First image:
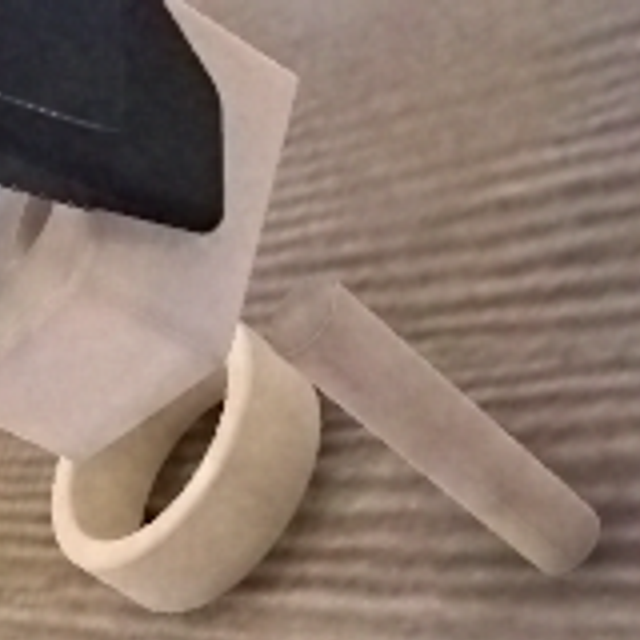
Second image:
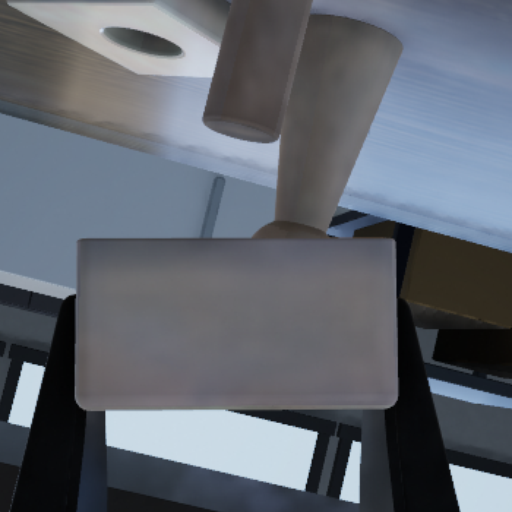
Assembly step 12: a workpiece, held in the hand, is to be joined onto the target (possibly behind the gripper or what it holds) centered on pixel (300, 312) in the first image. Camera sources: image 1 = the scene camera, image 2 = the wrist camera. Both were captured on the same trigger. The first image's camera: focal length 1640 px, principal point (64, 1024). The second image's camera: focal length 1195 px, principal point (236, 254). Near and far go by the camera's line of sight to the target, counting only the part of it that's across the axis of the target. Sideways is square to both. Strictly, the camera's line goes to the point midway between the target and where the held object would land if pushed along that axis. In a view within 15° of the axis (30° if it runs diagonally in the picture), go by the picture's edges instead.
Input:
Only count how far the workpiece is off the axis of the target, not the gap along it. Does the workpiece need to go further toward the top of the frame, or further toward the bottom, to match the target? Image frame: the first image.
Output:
Further toward the top
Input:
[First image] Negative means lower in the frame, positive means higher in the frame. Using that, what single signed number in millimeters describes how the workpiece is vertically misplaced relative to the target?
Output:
-5.1 mm
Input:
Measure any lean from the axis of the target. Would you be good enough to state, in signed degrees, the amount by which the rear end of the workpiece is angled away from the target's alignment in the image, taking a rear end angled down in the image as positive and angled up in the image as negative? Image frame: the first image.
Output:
+9°
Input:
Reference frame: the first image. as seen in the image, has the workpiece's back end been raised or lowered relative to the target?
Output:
it's been lowered.
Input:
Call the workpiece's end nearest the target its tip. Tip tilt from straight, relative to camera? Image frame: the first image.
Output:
11° toward the camera.
